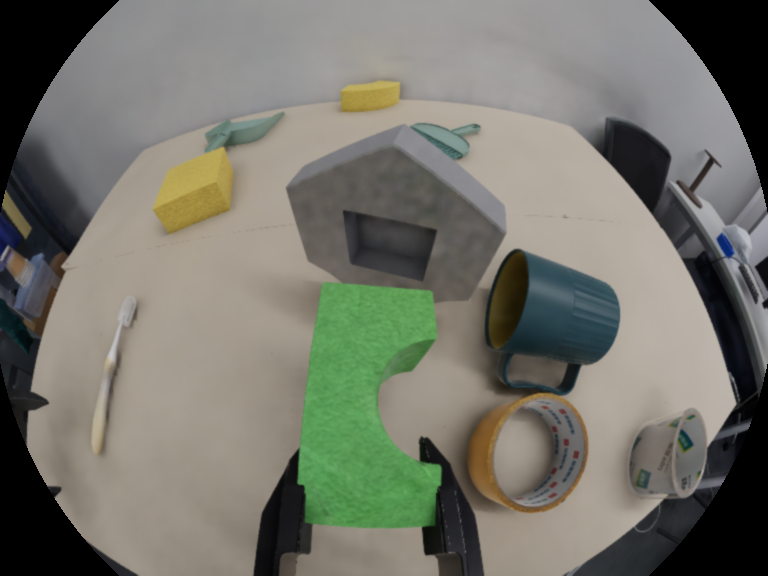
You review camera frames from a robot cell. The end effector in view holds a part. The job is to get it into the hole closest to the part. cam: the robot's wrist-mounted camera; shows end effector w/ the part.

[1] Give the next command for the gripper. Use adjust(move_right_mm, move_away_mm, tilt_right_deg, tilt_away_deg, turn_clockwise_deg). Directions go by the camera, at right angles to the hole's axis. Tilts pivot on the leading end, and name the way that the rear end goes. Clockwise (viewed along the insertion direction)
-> adjust(-4.2, -2.9, -13, 5, -4)
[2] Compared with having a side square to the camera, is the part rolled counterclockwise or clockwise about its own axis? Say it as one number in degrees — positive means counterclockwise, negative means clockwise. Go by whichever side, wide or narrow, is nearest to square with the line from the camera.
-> -3.2
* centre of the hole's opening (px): (387, 248)
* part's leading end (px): (373, 311)
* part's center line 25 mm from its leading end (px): (371, 357)
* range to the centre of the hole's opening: 16.0 cm
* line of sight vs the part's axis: 60.6°
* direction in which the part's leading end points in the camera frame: [0.02, -0.82, 0.57]
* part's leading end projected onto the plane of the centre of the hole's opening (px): (392, 254)
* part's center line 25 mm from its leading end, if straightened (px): (359, 355)
